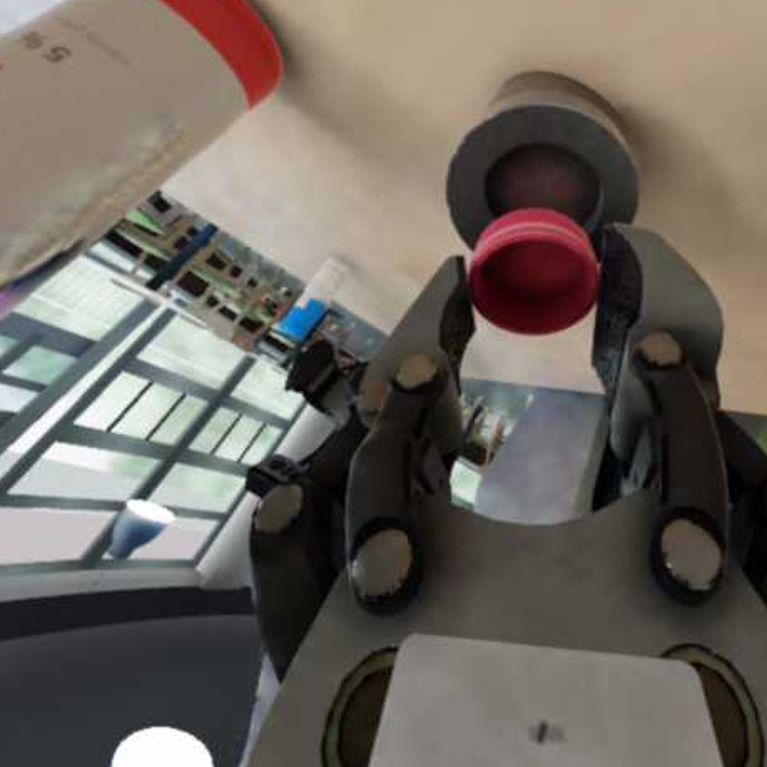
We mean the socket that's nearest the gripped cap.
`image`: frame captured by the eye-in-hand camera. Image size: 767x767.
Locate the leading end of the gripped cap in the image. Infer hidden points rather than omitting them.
(533, 256)
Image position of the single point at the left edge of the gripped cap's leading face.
(476, 253)
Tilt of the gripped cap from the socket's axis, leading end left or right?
left
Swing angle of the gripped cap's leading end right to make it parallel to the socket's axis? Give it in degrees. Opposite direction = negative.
4
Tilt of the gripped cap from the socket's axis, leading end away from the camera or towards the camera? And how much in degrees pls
towards, 2°
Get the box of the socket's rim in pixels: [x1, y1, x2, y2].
[479, 142, 603, 254]
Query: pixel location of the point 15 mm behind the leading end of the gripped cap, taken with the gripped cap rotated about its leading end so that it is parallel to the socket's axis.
(531, 282)
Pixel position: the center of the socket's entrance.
(540, 202)
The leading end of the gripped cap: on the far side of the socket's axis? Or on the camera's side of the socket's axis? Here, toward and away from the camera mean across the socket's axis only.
far side
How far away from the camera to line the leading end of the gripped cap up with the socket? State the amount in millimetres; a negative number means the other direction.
-16
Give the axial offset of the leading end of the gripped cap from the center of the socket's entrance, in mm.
8 mm
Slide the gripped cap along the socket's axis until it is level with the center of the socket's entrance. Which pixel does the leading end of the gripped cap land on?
(534, 243)
